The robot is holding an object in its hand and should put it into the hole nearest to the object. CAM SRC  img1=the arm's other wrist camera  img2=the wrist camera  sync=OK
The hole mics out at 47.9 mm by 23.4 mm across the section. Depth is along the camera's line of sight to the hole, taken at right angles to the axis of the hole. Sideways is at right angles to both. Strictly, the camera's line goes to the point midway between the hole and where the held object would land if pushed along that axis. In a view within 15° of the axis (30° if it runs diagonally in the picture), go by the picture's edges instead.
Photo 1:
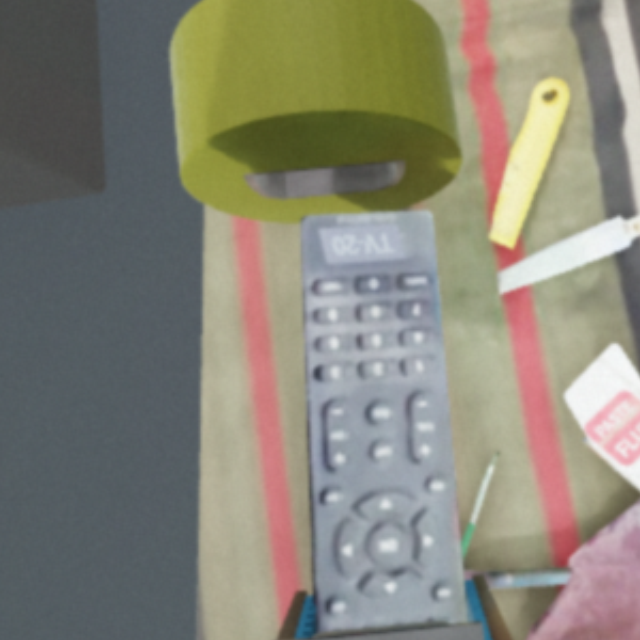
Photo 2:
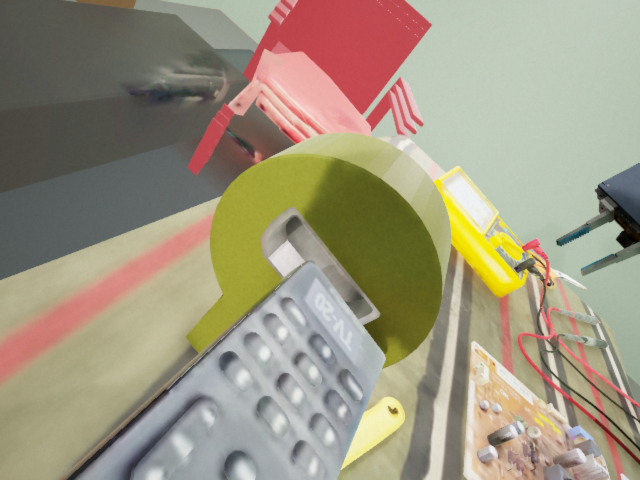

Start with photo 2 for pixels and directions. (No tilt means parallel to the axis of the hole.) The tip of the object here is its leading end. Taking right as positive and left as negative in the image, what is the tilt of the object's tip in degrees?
3°
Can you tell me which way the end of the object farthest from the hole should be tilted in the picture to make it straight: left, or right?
Right
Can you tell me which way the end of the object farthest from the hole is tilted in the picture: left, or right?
Left
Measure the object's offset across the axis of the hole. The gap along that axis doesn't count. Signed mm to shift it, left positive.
13 mm
